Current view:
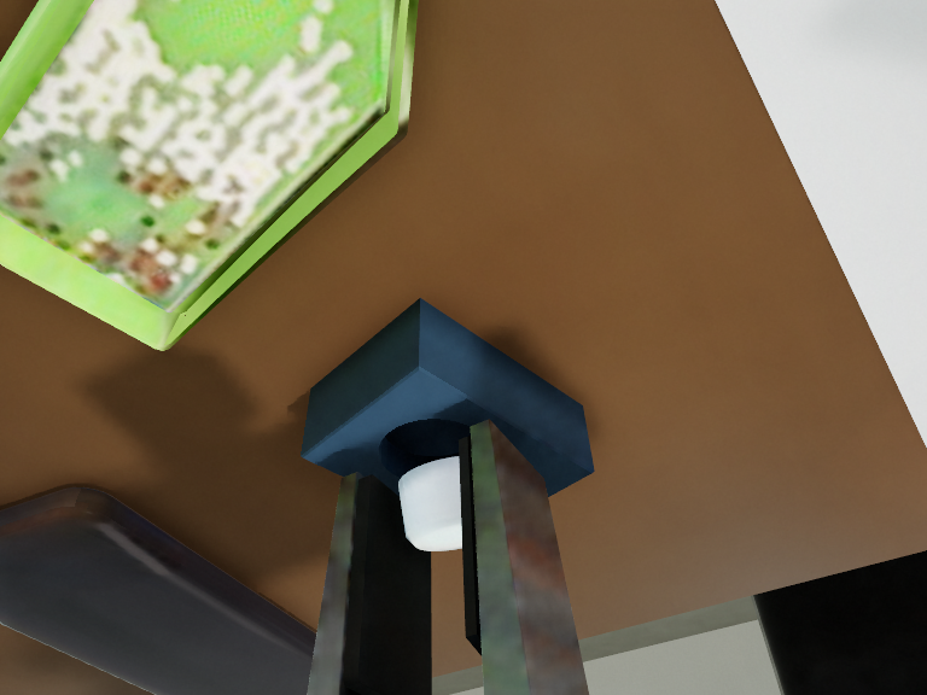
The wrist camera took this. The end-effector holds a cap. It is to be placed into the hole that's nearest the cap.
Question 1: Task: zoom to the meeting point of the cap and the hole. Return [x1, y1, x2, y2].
[350, 350, 580, 580]
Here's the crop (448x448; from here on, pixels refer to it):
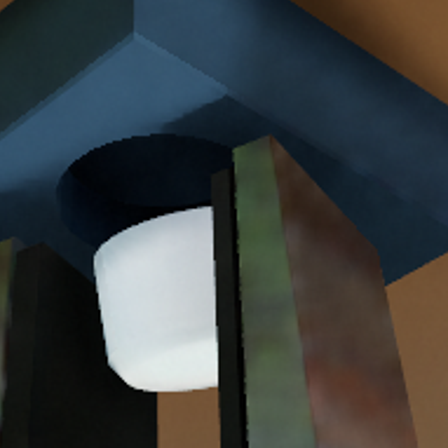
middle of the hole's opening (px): (162, 201)
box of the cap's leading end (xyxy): [94, 205, 292, 281]
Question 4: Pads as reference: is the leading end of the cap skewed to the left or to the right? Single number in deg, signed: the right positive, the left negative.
0.4
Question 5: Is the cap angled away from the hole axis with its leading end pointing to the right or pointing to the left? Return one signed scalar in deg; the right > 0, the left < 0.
-9.1
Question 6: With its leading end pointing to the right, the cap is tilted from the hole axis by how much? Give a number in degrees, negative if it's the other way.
-9.1
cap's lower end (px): (194, 245)
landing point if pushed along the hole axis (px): (193, 198)
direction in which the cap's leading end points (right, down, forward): [-0.18, -0.86, 0.48]
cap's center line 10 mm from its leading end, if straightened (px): (196, 326)
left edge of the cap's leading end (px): (93, 262)
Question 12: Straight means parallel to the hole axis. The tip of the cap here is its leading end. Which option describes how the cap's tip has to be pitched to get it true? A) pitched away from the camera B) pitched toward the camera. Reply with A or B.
A
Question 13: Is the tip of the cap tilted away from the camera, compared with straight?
No
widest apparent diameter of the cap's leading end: 202 px
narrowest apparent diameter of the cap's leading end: 68 px
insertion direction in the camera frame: [-0.03, -0.72, 0.69]
